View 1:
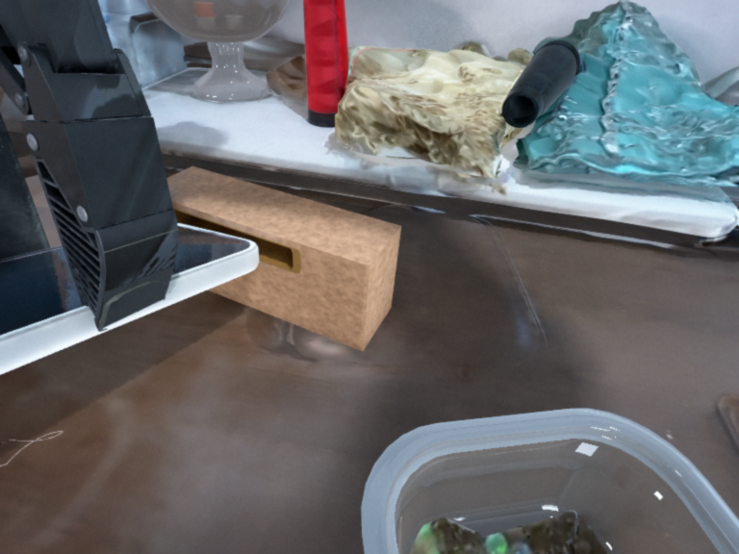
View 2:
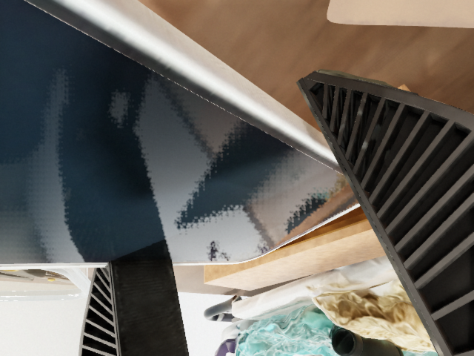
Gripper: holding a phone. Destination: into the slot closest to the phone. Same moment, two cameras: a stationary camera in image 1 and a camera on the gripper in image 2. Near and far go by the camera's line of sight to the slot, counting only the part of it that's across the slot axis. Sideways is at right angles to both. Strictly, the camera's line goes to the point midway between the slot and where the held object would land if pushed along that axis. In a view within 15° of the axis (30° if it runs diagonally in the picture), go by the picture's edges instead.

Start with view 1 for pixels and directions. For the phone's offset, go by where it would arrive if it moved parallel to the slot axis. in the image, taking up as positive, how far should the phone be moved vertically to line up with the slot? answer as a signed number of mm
-3.0 mm
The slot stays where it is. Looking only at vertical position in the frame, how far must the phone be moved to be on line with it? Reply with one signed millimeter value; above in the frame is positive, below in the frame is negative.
-3.0 mm
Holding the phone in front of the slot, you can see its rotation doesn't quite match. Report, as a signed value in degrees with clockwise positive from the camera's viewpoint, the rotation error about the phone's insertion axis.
-9 degrees
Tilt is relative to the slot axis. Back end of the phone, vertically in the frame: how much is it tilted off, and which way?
14°, up
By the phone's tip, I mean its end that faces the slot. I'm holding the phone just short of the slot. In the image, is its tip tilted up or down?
Down
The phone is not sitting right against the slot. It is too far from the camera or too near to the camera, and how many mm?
Too far from the camera, by 1.5 mm.
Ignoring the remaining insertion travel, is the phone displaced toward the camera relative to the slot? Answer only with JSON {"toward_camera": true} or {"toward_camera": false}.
{"toward_camera": false}
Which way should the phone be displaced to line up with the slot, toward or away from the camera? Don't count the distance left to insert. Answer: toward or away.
toward
